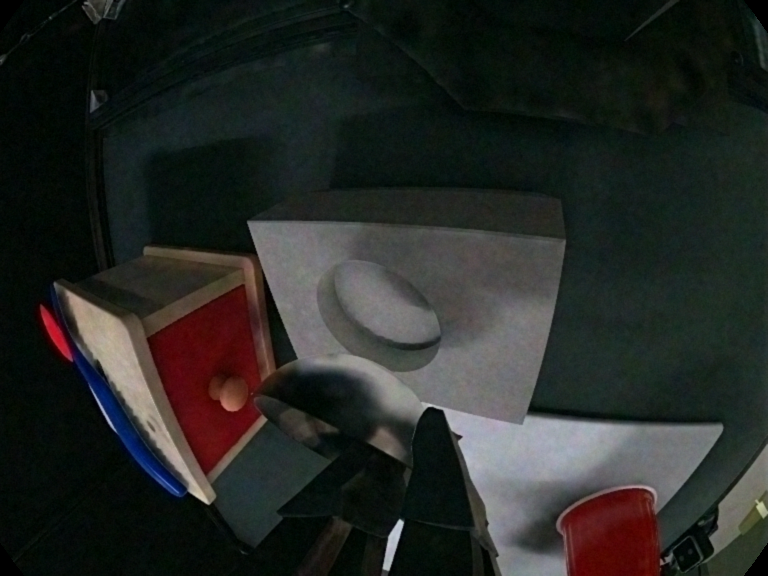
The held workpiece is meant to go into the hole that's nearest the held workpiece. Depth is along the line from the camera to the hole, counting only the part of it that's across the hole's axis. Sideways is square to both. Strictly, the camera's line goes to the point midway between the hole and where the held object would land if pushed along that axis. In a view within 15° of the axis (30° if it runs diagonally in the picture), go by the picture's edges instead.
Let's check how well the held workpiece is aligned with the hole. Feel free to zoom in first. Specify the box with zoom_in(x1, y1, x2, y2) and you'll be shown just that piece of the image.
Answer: zoom_in(230, 226, 580, 576)
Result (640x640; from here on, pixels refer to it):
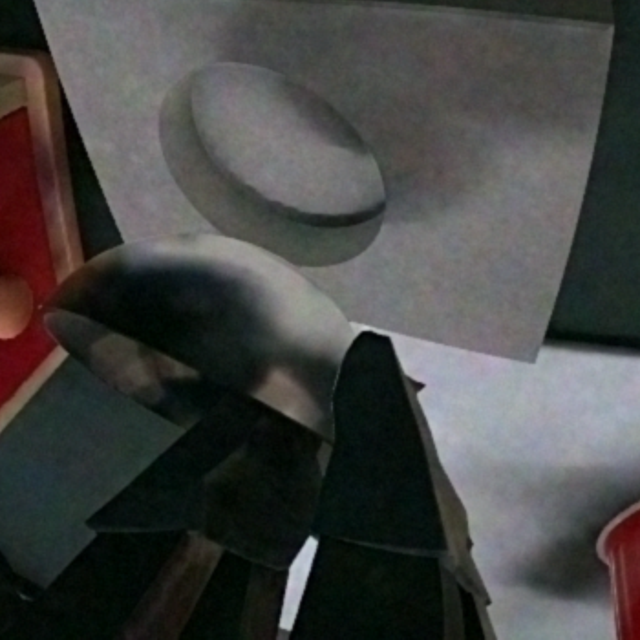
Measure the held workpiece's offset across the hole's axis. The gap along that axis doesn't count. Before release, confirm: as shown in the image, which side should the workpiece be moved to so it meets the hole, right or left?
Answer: Left
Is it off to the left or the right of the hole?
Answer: right
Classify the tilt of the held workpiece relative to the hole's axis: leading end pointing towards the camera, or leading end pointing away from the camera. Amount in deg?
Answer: towards, 8°
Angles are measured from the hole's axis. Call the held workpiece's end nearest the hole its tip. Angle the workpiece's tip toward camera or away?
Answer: away
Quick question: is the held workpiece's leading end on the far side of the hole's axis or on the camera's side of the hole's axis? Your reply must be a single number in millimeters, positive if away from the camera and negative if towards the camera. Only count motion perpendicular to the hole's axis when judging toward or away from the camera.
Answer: -12
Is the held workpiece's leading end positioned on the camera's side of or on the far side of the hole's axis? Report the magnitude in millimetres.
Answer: camera's side, 12 mm
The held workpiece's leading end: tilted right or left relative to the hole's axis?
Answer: left
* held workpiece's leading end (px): [256, 283]
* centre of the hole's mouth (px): [263, 175]
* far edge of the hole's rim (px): [225, 235]
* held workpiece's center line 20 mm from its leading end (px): [199, 394]
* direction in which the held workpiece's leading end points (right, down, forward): [0.39, -0.67, 0.63]
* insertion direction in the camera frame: [0.44, -0.53, 0.72]
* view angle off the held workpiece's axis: 67°
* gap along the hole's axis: 29 mm
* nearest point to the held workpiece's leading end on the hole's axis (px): [184, 277]
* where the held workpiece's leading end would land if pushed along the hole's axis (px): [330, 170]
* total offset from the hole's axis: 16 mm
